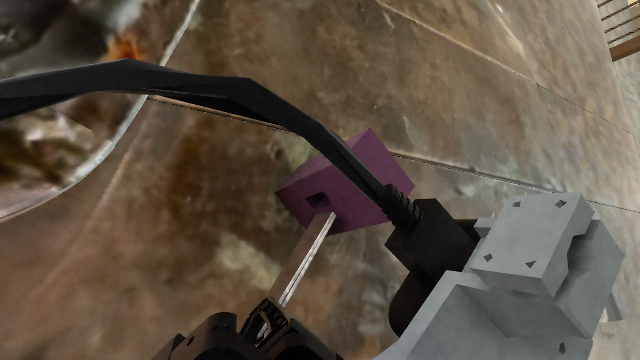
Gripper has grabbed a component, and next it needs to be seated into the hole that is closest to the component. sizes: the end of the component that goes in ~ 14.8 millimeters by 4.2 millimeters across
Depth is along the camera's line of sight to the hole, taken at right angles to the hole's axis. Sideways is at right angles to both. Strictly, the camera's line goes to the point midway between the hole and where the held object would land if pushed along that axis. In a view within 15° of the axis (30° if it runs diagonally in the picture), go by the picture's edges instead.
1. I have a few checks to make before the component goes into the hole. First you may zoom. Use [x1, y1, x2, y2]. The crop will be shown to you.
[250, 170, 390, 310]
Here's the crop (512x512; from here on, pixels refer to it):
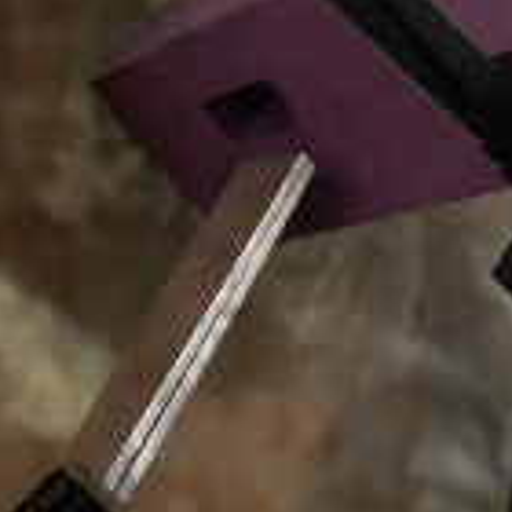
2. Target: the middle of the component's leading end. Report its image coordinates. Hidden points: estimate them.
[279, 163]
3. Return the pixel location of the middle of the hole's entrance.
[249, 112]
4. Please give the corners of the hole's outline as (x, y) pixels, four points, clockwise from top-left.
[200, 104], [266, 77], [302, 121], [234, 145]
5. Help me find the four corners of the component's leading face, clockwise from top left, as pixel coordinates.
[240, 159], [304, 150], [319, 167], [255, 175]
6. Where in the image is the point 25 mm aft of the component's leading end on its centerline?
[206, 286]
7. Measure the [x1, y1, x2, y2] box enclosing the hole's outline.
[200, 77, 302, 145]
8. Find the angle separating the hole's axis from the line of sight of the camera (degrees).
57
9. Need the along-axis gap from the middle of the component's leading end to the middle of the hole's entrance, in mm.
6.8
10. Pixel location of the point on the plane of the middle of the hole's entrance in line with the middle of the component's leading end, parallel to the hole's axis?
[301, 135]
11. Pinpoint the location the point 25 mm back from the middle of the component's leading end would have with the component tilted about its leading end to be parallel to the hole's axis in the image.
[190, 273]
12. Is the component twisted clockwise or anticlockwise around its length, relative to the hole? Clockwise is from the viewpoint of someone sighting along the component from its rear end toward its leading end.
Clockwise
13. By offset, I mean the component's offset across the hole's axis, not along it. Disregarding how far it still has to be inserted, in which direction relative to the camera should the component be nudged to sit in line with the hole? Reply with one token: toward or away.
away
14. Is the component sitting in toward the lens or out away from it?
in
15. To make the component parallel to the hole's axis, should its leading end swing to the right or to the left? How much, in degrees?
7° right
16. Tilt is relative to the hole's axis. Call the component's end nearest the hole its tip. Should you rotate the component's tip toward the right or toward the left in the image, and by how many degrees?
Toward the right, 7°
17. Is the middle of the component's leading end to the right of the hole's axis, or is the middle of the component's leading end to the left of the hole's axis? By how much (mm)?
8.9 mm right
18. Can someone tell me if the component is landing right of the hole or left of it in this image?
It's landing right of it.
